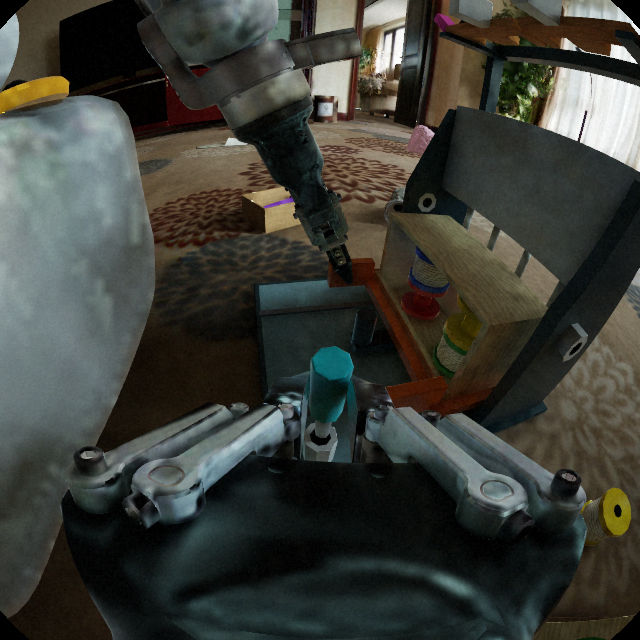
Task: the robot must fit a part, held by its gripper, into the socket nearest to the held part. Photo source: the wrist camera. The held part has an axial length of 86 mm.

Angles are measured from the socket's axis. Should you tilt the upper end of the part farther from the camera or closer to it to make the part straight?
farther

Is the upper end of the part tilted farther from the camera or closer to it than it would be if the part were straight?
closer

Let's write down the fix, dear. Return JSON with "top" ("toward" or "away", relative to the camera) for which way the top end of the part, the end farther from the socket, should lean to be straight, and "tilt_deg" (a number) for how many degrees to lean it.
{"top": "away", "tilt_deg": 5}
